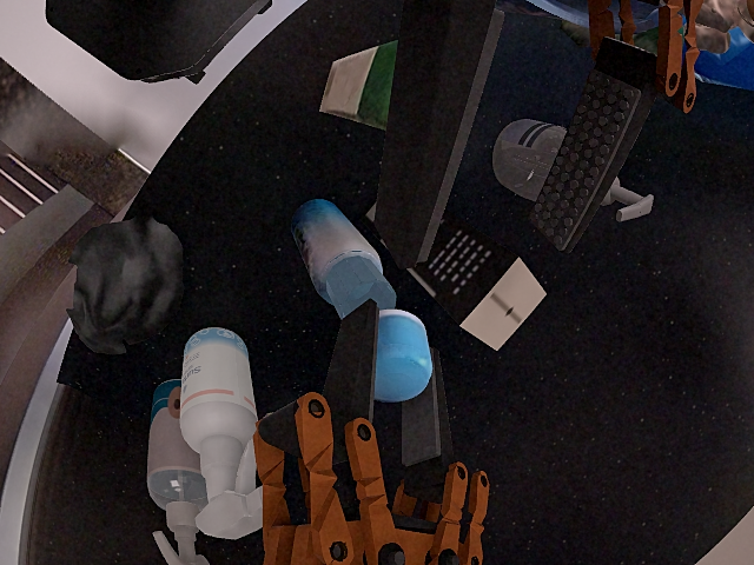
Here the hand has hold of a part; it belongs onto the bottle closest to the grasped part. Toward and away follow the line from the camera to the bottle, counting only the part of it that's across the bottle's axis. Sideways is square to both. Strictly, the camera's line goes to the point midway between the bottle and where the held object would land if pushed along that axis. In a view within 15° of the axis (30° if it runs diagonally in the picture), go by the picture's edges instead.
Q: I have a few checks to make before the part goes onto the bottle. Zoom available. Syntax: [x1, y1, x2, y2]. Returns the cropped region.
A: [330, 270, 490, 430]
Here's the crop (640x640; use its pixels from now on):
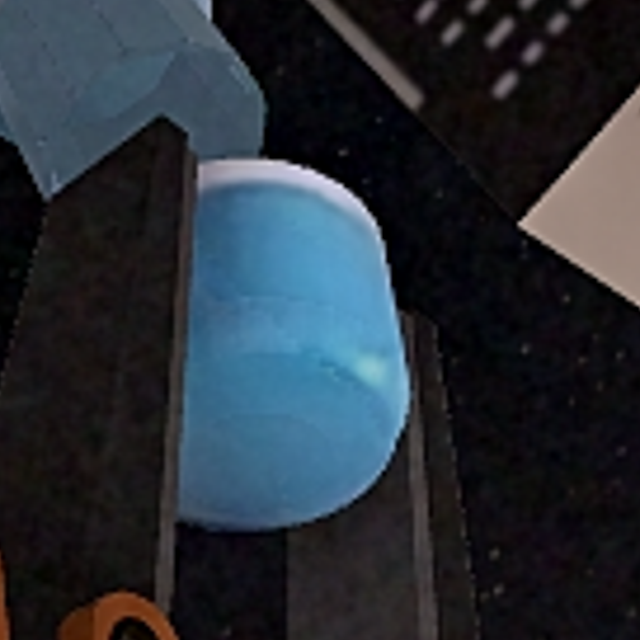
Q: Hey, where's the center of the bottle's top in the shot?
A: (156, 147)
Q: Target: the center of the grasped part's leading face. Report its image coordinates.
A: (239, 273)
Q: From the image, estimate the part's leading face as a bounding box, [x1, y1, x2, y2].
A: [93, 158, 383, 372]
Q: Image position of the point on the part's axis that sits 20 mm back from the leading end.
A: (248, 384)
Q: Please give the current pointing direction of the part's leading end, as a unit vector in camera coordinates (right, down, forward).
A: [-0.02, -0.55, 0.83]
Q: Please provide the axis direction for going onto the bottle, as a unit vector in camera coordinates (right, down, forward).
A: [-0.37, -0.50, 0.79]
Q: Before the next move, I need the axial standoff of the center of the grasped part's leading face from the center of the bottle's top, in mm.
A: 15.3
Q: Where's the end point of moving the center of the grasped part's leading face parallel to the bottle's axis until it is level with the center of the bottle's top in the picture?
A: (196, 205)
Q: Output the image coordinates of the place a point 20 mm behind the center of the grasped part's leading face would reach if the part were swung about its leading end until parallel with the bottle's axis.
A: (304, 373)
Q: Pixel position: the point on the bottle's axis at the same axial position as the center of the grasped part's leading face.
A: (199, 215)
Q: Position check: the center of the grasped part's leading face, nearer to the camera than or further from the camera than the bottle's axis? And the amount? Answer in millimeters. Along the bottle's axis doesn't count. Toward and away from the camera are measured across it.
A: 13.1 mm further
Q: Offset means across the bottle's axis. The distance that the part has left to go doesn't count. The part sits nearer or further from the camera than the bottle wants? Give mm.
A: Further, 13.1 mm.
